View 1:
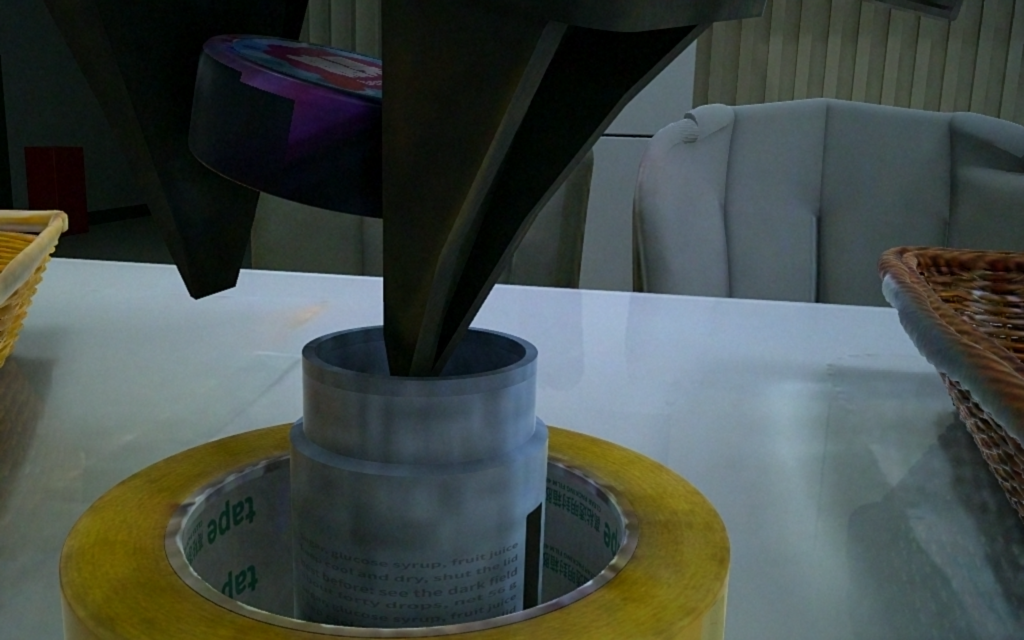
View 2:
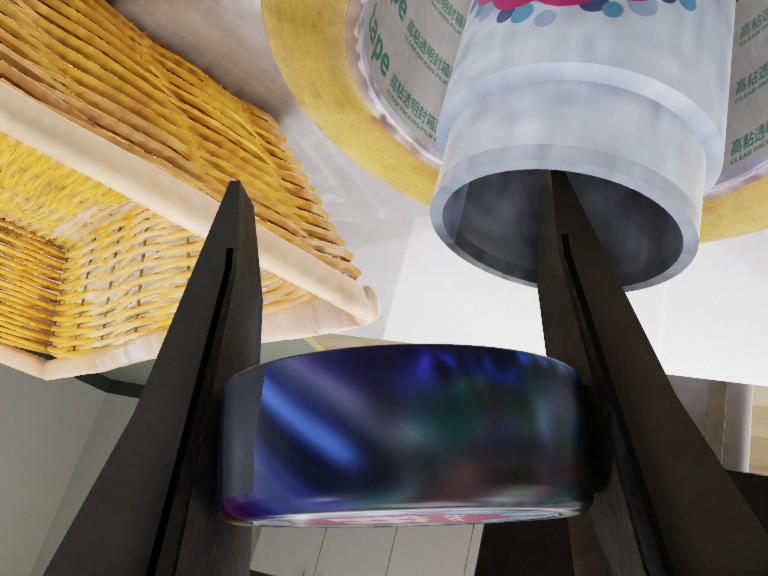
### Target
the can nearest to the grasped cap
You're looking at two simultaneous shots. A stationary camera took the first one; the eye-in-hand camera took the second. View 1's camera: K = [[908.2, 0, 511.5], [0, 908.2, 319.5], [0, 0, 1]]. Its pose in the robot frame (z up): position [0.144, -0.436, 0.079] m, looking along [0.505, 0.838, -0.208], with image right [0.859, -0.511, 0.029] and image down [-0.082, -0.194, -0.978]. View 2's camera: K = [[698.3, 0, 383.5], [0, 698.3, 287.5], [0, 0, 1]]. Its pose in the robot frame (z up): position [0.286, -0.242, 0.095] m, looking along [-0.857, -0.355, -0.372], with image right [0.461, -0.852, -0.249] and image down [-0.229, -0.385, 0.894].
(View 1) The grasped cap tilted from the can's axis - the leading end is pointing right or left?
Left
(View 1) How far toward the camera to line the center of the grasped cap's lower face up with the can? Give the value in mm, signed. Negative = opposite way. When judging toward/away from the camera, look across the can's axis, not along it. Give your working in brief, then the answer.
View 1: leading end at (338, 170), can at (421, 348)
View 2: leading end at (400, 391), can at (556, 237)
Let g be the gap along the axis, d the offset away from view 1's camera, and s the offset to the right in view 1
s ≈ -14.1 mm
In view 1 it looks 30.7 mm out along the axis: 0.97 g + 0.24 d + 0.01 s = 30.7
In view 2 it looks 24.9 mm out along the axis: 0.88 g - 0.41 d - 0.25 s = 24.9
Solving: g = 29.2 mm, d = 10.5 mm
Final answer: 10.5
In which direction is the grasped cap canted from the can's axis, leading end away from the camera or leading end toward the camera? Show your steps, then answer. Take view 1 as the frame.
If it were straight, the grasped cap would be seen about 87° from end-on
It's seen about 75° from end-on
Its tail end leans 87 - 75 = 12° toward the camera, so its leading end points away from the camera
Final answer: Away
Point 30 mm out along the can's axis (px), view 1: (423, 171)
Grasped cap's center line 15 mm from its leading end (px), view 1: (354, 84)
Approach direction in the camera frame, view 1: [-0.03, 0.98, 0.21]
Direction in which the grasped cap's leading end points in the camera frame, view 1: [-0.25, 0.90, 0.36]
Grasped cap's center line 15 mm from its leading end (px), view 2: (404, 502)
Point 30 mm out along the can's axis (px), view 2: (522, 426)
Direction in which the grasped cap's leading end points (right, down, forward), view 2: [-0.03, -0.93, 0.36]
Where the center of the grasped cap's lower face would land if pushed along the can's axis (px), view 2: (445, 215)
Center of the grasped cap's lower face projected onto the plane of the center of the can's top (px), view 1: (339, 335)
